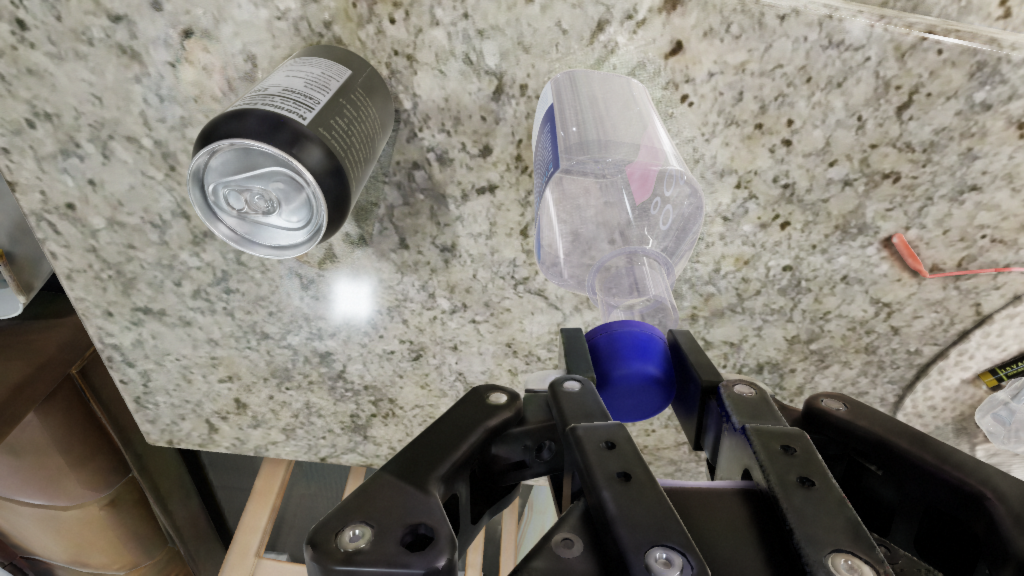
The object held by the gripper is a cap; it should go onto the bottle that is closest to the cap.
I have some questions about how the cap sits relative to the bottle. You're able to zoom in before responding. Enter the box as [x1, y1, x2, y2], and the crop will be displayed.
[520, 250, 740, 470]
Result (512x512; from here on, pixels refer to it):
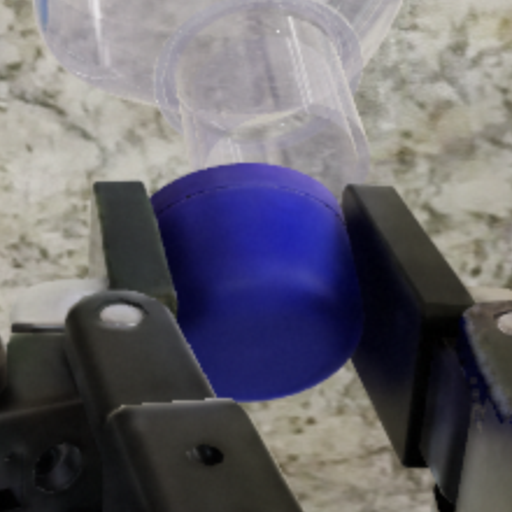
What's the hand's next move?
Tilt the cap's back end 4 degrees to the near side, pivoting on its leading end. Shift the cap 8 mm right and 6 mm to the near side. Then slide it straight on.
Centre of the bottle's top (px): (280, 169)
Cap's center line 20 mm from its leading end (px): (255, 351)
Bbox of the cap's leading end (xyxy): [127, 161, 342, 298]
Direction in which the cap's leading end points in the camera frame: [0.02, -0.69, 0.73]
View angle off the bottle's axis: 45 degrees
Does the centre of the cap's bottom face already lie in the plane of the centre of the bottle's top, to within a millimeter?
No
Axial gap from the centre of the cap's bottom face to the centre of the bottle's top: 5 mm
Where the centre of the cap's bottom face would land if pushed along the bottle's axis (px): (229, 208)
